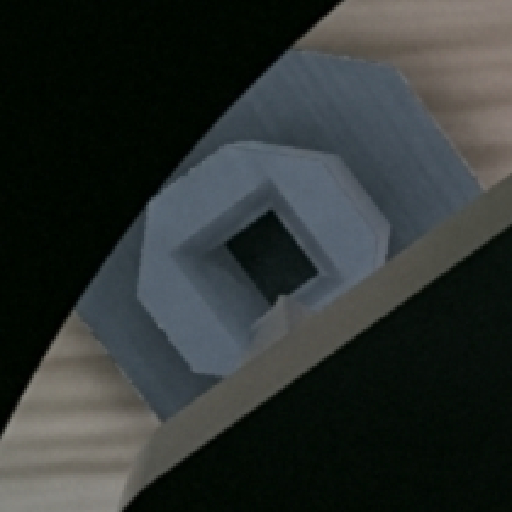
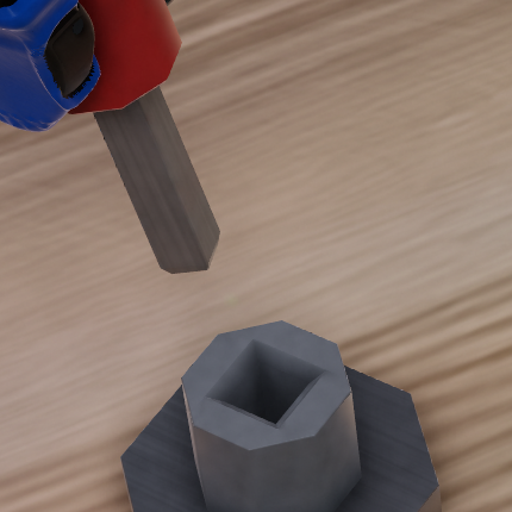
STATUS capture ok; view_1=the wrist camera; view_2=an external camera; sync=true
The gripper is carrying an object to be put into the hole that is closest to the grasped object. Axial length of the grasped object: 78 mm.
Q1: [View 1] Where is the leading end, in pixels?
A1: (295, 340)
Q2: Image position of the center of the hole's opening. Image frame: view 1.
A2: (257, 267)
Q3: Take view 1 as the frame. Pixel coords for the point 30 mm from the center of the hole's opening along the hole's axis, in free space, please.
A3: (213, 296)
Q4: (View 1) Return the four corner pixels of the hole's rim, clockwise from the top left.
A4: (175, 254), (268, 185), (339, 279), (246, 347)
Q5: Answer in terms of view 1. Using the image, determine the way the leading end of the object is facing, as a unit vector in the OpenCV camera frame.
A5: [-0.19, -0.35, 0.92]
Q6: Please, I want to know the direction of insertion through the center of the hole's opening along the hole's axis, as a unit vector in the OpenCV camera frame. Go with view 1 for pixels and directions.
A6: [-0.04, -0.12, 0.99]
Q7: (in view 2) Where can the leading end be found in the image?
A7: (194, 260)
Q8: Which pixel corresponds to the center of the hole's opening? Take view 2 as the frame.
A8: (265, 383)
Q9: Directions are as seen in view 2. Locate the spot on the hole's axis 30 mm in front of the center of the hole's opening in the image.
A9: (245, 245)
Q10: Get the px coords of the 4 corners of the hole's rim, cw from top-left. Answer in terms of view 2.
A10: (254, 342), (321, 371), (277, 425), (209, 395)
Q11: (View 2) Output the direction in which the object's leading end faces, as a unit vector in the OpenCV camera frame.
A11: [0.33, 0.75, 0.58]
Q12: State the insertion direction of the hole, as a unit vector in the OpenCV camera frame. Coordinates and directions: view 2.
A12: [0.11, 0.67, 0.74]
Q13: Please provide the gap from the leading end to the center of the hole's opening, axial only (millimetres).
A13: 25.7 mm
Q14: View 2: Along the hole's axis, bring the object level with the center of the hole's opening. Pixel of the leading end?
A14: (213, 377)
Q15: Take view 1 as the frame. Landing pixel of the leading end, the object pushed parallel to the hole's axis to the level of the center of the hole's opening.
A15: (322, 309)
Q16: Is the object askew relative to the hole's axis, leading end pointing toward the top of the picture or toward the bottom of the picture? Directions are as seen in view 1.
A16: up
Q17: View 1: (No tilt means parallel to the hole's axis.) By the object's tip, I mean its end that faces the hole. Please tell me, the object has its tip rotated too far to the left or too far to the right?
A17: Too far to the left.
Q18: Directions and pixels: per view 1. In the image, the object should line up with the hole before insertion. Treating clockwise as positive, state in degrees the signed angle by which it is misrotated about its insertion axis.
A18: -22°
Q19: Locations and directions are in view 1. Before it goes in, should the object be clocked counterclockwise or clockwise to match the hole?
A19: clockwise
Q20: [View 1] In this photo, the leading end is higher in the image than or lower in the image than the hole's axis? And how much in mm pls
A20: lower, 4.4 mm
